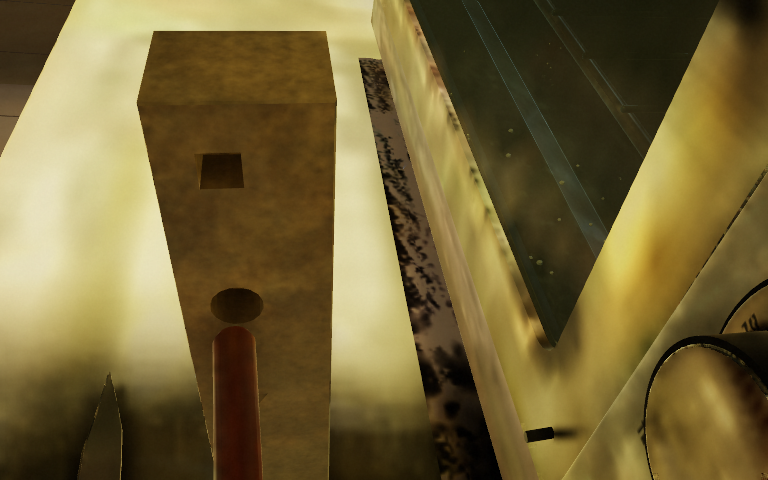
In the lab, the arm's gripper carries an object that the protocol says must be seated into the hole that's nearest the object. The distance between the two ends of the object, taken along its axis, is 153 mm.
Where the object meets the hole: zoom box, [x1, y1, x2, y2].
[90, 180, 370, 460]
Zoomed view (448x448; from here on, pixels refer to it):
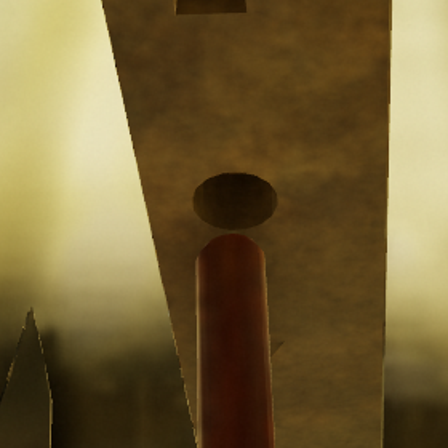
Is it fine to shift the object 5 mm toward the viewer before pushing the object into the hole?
Not yet. That move goes the wrong way. Tilt the object's rear end 3 degrees to the left and 7 degrees toward the viewer, pivoting on its leading end. Shift the object 5 mm away from the viewer. Then guide it straight in.
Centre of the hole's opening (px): [235, 201]
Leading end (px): [230, 248]
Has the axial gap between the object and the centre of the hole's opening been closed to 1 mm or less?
No
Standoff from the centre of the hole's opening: 12 mm
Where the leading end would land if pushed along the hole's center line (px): [232, 179]
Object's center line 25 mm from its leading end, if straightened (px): [225, 419]
